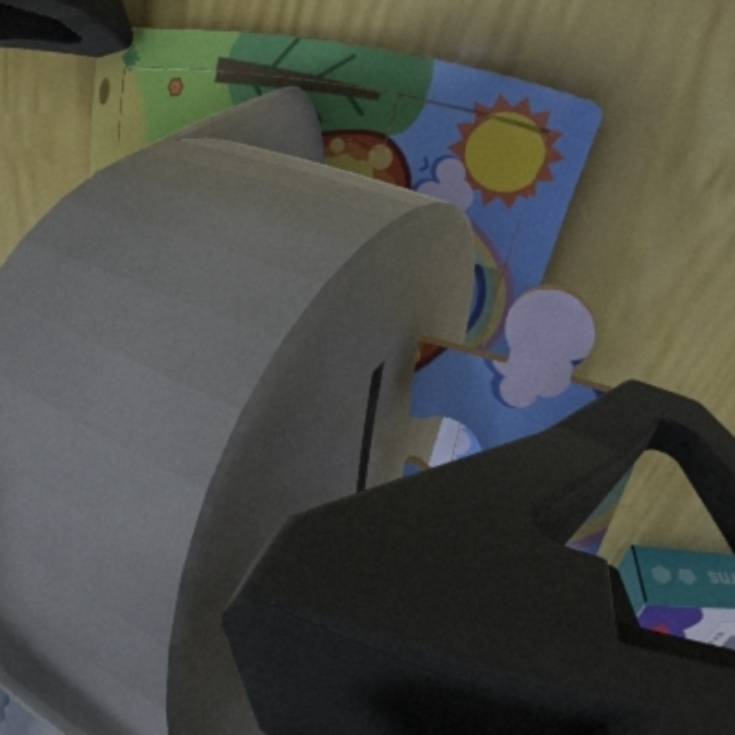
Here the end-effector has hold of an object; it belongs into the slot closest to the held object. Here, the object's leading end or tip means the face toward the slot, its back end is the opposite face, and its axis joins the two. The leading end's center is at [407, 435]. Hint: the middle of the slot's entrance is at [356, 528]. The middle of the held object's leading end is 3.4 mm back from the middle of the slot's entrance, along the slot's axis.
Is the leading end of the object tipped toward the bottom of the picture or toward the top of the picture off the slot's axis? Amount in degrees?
down, 5 deg
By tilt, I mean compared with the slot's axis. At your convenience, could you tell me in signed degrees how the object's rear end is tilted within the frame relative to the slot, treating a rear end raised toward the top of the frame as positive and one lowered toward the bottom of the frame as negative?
+5°
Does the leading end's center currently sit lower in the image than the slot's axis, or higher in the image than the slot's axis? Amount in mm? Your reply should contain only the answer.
higher, 20 mm
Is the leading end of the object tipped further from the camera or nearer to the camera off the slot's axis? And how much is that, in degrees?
further, 1 deg
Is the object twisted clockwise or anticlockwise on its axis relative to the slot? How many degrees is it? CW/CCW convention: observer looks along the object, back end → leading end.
0 deg
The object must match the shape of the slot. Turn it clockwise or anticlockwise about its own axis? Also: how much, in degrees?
0 deg
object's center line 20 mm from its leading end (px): [508, 463]
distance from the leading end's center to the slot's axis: 20 mm
